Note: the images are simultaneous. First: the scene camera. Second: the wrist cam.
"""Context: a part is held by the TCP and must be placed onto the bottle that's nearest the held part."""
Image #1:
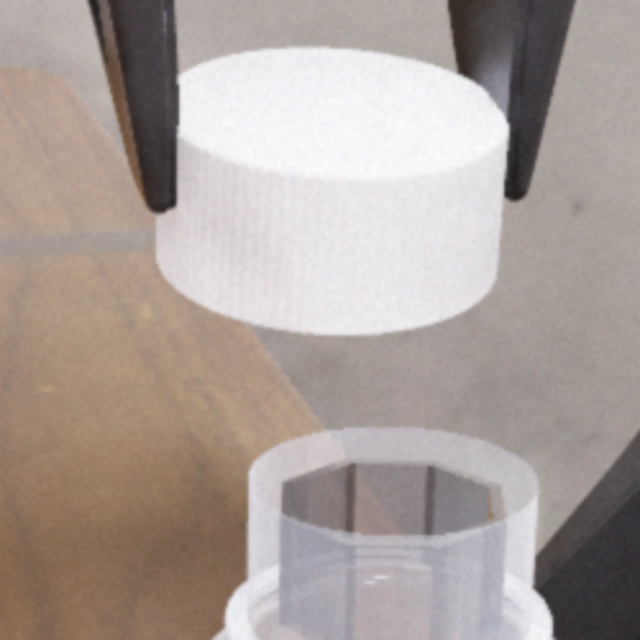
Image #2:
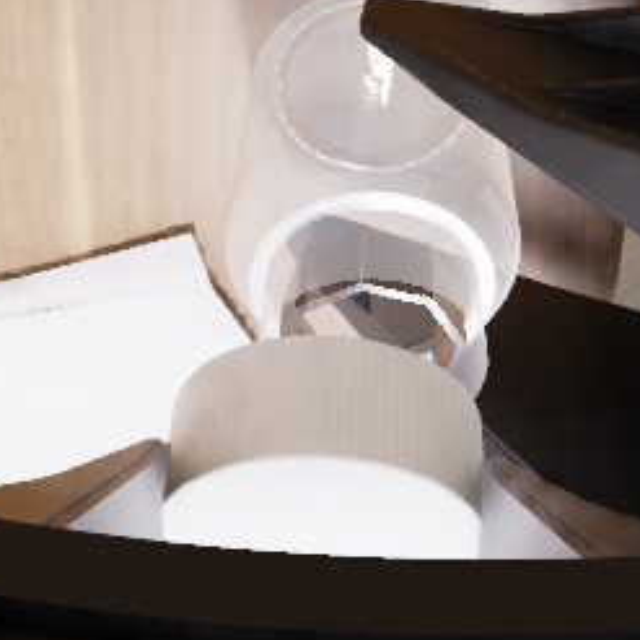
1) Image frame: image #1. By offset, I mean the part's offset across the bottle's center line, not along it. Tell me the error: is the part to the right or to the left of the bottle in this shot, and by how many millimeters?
To the left, 7.6 millimeters
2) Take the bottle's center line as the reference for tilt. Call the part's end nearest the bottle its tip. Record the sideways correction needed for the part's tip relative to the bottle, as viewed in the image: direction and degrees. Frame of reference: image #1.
Right, 2.2°
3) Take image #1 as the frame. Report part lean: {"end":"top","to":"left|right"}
{"end":"top","to":"right"}
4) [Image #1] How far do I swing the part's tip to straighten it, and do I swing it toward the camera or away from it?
8.1°, toward the camera
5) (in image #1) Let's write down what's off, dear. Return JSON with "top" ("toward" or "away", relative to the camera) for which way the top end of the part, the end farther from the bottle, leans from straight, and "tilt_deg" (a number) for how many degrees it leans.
{"top": "toward", "tilt_deg": 8.1}
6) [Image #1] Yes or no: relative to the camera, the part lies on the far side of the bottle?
Yes
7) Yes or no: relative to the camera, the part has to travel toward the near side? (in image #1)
Yes
